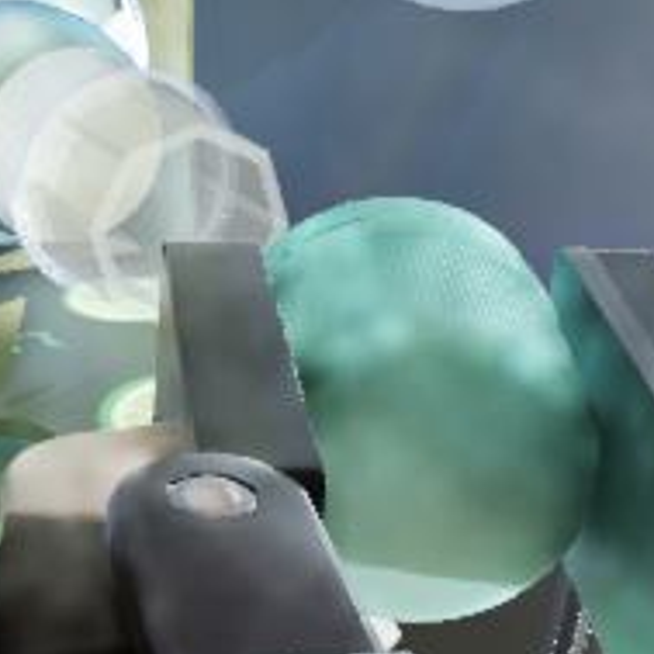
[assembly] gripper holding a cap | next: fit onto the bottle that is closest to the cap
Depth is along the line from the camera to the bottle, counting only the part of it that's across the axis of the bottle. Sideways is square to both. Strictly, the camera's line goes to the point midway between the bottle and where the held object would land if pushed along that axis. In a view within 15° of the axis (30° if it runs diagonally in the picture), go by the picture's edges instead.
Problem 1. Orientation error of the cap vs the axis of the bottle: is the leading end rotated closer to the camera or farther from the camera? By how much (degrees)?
farther, 11.6°
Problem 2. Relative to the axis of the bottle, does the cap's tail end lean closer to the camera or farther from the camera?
closer
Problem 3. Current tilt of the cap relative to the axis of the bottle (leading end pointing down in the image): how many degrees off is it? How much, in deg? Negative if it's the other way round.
-18.6
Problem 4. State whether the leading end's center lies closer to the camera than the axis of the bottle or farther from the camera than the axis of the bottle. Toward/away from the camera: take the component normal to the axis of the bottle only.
closer
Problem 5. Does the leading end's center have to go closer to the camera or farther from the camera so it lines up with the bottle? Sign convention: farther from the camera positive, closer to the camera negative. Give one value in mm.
2.6
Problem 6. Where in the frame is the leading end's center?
x=383, y=338
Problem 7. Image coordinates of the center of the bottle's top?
x=190, y=228
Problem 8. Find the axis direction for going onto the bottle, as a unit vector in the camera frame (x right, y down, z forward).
[-0.36, -0.27, 0.89]
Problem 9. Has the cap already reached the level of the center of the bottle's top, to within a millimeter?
no
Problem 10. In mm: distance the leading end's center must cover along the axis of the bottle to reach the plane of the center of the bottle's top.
38.4 mm
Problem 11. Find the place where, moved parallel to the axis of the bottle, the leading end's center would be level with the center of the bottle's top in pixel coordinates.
x=179, y=203
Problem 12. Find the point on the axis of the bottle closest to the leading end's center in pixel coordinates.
x=394, y=368
